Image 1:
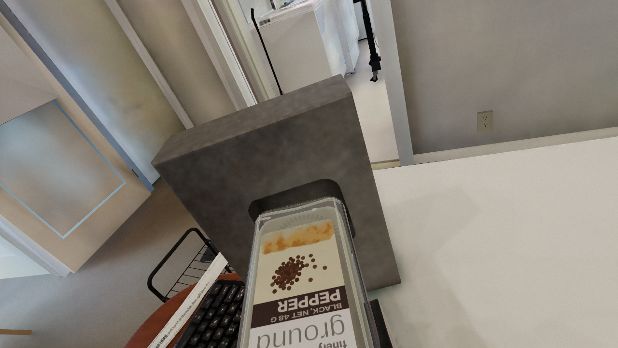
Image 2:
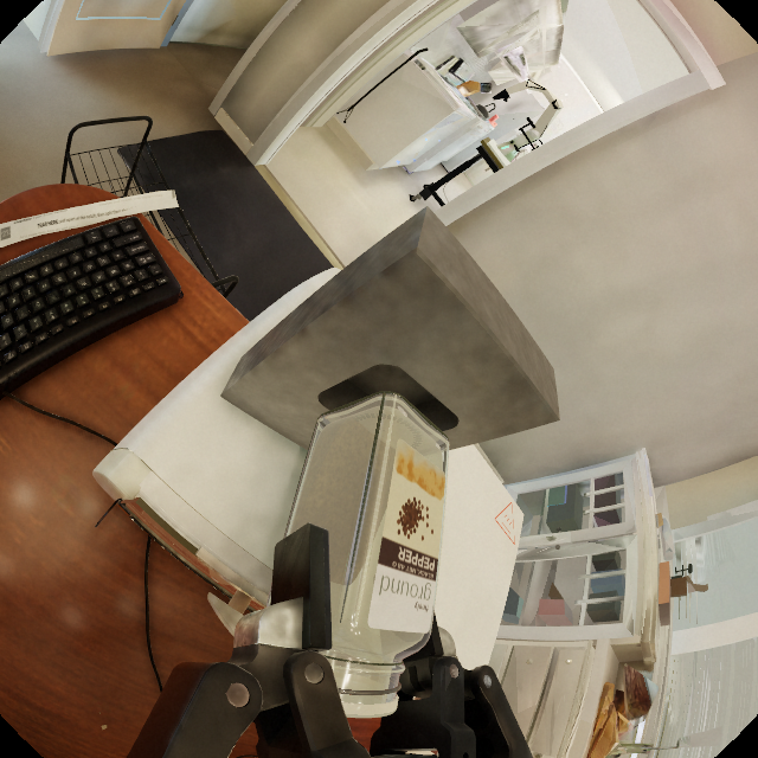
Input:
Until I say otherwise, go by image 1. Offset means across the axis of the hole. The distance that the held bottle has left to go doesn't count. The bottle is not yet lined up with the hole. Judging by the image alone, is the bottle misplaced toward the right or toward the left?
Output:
Toward the right
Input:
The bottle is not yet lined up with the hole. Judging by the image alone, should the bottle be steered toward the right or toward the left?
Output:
Toward the left
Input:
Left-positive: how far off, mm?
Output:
-1 mm
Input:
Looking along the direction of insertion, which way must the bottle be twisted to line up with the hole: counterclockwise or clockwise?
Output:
counterclockwise
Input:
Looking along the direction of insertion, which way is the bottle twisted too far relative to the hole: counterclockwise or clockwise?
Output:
clockwise
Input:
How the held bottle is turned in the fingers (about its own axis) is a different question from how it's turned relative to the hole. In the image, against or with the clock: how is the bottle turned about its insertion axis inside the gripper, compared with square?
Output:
with the clock
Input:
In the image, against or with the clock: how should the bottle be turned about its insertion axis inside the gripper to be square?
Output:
against the clock
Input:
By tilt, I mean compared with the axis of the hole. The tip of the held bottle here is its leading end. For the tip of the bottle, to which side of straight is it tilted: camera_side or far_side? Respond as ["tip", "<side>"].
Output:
["tip", "far_side"]
